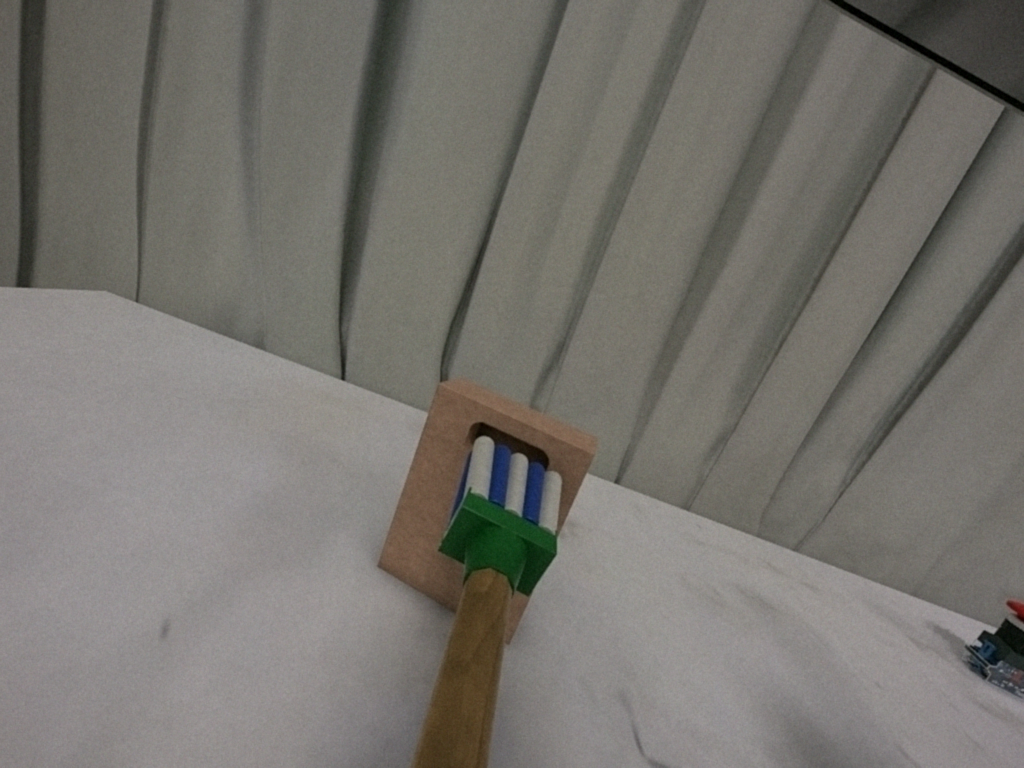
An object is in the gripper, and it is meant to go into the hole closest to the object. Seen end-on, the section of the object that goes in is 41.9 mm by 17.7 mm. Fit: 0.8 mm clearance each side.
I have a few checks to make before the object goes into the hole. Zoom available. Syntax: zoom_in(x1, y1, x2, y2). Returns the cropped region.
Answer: zoom_in(140, 308, 600, 768)
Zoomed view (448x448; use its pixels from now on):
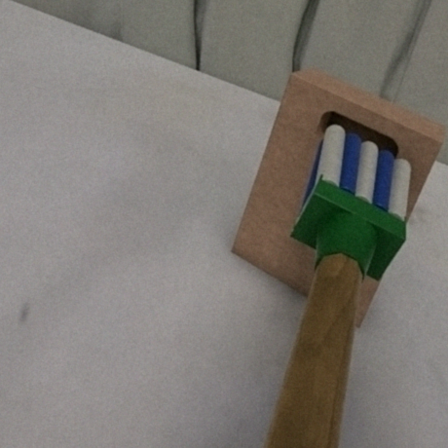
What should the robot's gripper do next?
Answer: Tilt the object's rear end 9 degrees left and 9 degrees up in the image, pivoting on its leading end. Turn it 7 degrees counterclockwise, as seen from its rear end. Shift the object 9.9 mm left. Then push it straight in.
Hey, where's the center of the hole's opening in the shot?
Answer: (356, 141)
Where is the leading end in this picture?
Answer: (364, 156)
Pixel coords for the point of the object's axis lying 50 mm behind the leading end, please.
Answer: (348, 231)
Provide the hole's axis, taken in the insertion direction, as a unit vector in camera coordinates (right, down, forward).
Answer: [0.27, -0.11, 0.96]
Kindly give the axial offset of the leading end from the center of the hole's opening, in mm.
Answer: 19.5 mm
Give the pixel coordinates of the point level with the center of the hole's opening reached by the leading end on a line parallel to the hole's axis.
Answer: (375, 143)
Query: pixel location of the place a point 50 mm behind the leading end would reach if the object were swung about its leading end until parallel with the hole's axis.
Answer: (323, 207)
